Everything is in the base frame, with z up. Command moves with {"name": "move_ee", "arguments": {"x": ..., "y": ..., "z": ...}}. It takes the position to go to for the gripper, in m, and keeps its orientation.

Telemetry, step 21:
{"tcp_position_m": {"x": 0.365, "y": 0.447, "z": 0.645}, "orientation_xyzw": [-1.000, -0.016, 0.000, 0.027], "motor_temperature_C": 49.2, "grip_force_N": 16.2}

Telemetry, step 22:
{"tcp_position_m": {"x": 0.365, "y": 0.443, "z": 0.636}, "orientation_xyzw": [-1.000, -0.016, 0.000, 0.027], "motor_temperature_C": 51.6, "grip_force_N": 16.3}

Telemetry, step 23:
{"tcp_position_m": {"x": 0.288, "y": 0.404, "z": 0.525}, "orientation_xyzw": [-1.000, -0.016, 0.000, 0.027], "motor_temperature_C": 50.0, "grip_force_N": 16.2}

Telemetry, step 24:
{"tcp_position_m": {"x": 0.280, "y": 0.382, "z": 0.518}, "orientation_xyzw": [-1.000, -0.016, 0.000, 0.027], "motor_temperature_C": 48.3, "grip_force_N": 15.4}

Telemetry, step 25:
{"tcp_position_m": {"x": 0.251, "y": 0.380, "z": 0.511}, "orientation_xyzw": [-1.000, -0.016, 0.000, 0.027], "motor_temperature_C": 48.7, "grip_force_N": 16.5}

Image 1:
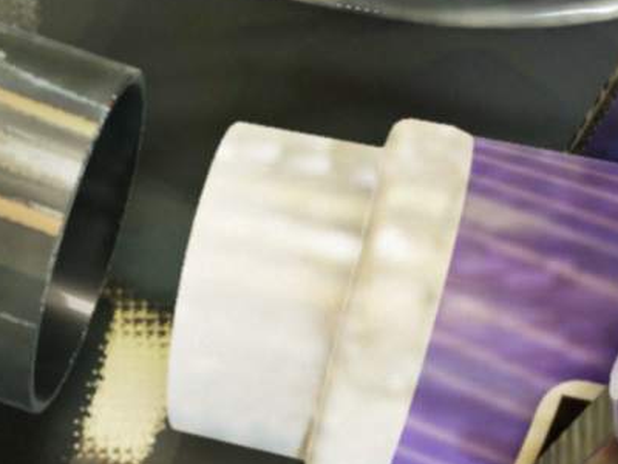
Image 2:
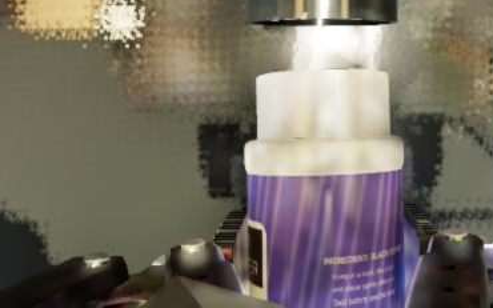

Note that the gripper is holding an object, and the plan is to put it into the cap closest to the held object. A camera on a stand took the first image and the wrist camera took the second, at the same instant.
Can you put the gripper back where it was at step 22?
{"name": "move_ee", "arguments": {"x": 0.365, "y": 0.443, "z": 0.636}}
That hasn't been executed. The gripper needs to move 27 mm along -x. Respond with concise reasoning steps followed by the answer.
Now at {"x": 0.251, "y": 0.380, "z": 0.511}
Move by {"x": -0.027, "y": 0.000, "z": 0.000}
x: 0.251 - 0.027 = 0.224
y: 0.380 + 0.000 = 0.380
z: 0.511 + 0.000 = 0.511
=> {"name": "move_ee", "arguments": {"x": 0.224, "y": 0.380, "z": 0.511}}
